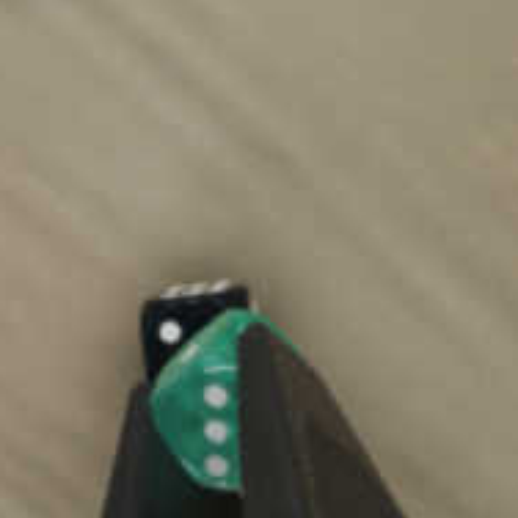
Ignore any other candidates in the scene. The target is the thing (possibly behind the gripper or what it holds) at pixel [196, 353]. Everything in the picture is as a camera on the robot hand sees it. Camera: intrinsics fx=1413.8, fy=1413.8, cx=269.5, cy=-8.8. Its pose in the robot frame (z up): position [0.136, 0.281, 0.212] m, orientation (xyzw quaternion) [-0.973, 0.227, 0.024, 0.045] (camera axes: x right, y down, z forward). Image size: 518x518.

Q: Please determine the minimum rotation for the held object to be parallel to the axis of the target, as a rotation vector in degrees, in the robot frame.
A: [-12, 16, 0]
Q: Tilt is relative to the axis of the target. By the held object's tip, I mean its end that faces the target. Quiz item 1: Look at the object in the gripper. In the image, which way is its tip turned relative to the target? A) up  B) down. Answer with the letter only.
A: A
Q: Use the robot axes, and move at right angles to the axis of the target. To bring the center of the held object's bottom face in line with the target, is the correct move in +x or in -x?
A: -x
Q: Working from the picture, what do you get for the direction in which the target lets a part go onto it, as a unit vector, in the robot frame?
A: [0.00, 0.00, -1.00]
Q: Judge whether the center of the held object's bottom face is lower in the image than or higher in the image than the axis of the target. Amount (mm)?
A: 0.4 mm higher
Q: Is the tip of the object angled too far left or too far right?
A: Too far right
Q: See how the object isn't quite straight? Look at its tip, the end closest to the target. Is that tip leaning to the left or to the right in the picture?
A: Right
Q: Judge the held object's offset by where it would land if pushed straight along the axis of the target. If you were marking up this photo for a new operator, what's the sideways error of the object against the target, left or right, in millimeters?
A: Right, 7.2 mm
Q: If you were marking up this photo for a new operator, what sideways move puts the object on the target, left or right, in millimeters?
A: Left, 7.2 mm
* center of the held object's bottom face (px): (247, 367)
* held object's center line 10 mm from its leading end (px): (225, 412)
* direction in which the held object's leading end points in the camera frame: [0.22, -0.24, 0.95]
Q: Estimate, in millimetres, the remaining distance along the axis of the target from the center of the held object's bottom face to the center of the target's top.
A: Hard to tell from nearly end-on: probably 8 to 27 mm. A side view would settle it.
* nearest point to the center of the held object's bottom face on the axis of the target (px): (185, 370)
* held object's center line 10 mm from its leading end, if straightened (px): (239, 384)
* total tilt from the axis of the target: 20°
